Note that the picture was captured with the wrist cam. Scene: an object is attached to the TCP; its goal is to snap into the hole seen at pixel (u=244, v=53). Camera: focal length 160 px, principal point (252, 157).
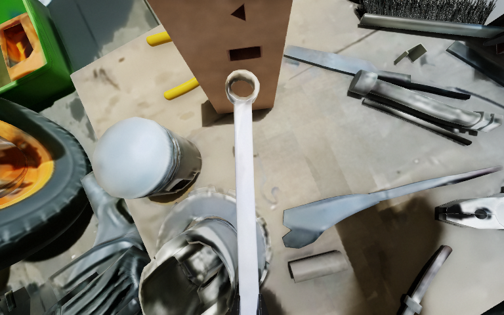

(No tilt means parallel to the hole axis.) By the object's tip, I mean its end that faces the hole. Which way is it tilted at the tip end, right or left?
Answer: right

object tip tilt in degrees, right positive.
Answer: 4

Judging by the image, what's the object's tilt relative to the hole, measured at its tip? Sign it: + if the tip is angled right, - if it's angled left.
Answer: 4°

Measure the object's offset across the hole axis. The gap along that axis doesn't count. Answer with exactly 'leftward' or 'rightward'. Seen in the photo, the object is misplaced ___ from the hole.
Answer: leftward

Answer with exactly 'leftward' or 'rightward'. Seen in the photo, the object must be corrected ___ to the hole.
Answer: rightward

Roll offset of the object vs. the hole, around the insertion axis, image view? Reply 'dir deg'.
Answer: cw 11

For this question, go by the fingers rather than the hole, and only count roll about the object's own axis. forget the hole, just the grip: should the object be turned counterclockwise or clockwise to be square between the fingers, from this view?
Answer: counterclockwise

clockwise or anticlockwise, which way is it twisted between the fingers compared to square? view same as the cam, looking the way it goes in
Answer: clockwise

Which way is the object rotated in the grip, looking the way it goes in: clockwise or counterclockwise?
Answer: clockwise

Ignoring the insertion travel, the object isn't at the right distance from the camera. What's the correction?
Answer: Move it farther from the camera.

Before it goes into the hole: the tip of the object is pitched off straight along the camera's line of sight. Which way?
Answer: Toward the lens

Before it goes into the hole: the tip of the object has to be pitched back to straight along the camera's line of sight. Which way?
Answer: Away from the lens

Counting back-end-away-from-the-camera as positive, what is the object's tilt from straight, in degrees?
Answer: 3 degrees
